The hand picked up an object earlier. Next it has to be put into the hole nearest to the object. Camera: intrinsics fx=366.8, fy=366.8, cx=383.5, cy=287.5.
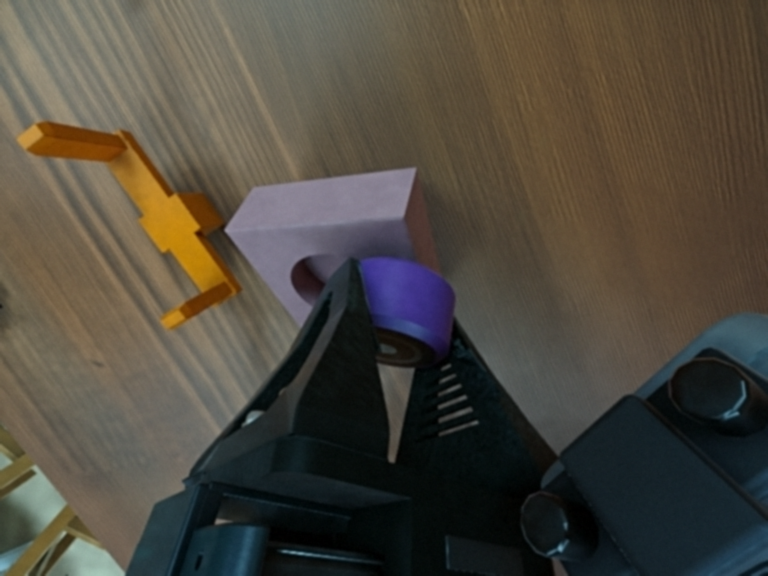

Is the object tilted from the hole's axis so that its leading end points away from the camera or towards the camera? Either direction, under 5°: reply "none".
Towards
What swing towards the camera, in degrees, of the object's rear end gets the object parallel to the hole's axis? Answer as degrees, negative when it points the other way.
+9
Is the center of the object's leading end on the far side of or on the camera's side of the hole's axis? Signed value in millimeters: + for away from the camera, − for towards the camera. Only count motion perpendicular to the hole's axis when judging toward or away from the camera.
-19.8
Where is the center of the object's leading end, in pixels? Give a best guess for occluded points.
[398, 285]
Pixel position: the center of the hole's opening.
[342, 291]
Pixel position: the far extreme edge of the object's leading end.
[389, 307]
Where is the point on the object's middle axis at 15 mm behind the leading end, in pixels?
[391, 319]
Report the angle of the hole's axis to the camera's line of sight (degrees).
56
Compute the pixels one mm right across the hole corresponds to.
2.2
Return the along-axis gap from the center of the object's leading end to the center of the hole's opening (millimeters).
3.2
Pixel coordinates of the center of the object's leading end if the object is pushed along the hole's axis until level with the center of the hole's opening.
[400, 279]
